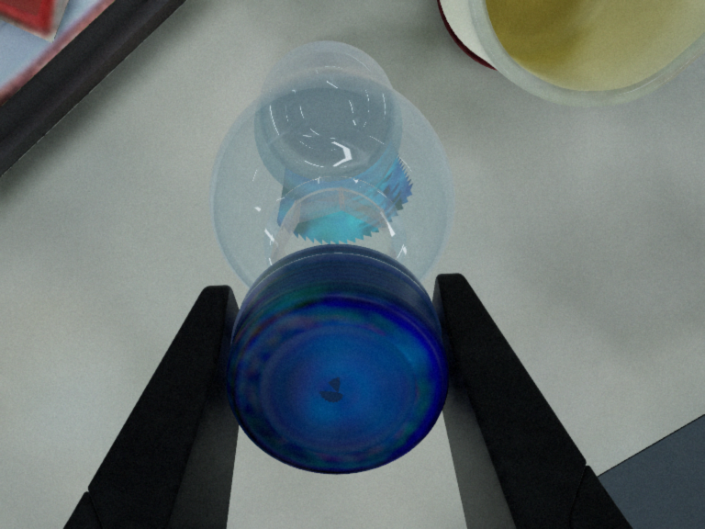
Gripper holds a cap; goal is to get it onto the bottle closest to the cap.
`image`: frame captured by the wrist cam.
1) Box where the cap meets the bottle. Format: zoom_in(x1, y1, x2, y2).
zoom_in(160, 140, 520, 500)
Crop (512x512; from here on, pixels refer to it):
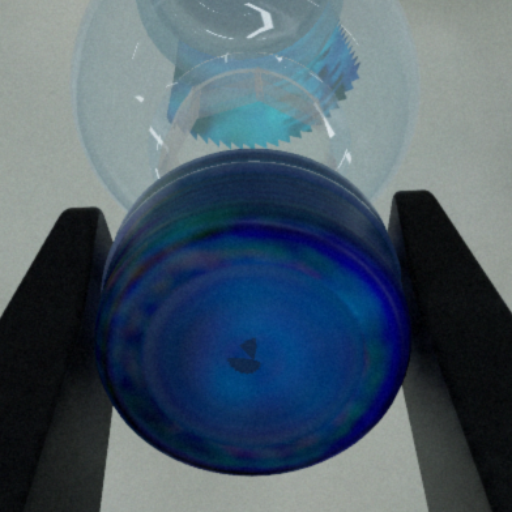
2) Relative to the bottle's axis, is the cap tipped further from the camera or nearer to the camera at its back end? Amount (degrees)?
0°
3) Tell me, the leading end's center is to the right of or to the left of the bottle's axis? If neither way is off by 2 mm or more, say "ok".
ok
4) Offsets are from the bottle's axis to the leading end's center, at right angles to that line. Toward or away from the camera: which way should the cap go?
Away from the camera
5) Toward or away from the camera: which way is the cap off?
Toward the camera
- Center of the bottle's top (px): (250, 179)
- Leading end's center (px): (252, 277)
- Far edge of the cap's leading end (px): (258, 391)
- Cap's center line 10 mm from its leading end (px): (253, 327)
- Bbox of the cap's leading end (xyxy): [111, 146, 393, 391]
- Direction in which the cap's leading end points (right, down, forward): [-0.03, -0.41, 0.91]
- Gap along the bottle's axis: 31.3 mm
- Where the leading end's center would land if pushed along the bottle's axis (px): (247, 168)
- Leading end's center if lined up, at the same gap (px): (257, 291)
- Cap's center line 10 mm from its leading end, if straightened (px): (255, 326)
